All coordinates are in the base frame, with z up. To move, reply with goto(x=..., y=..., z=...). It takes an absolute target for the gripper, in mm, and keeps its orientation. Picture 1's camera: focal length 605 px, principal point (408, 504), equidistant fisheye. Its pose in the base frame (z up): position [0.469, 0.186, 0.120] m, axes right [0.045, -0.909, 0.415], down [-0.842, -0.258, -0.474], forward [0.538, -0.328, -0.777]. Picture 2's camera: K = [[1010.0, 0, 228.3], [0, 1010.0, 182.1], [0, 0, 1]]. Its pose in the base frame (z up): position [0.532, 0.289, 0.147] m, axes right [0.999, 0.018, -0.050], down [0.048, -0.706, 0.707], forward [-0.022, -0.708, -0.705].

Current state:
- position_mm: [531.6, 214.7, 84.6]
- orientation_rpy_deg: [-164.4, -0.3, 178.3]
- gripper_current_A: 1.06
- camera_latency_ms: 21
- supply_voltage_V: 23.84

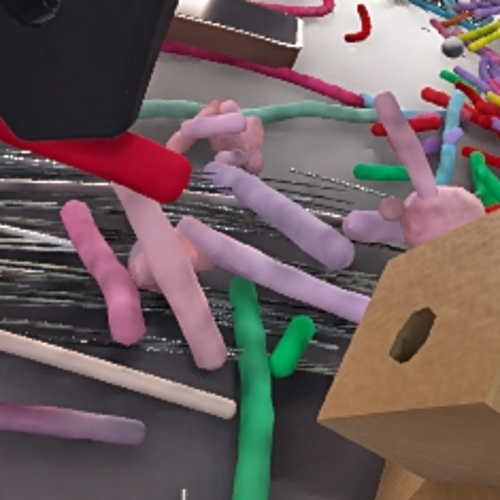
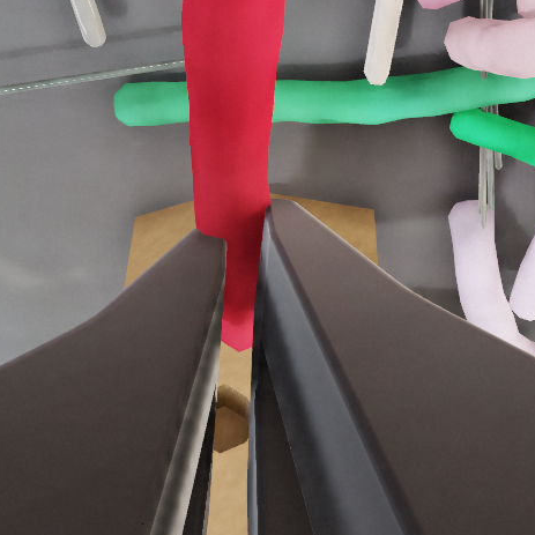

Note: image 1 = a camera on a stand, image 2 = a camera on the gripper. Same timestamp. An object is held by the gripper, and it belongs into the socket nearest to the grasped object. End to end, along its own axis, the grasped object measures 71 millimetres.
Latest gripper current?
1.06 A

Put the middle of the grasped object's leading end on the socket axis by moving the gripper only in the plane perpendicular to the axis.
goto(x=529.6, y=214.7, z=84.5)
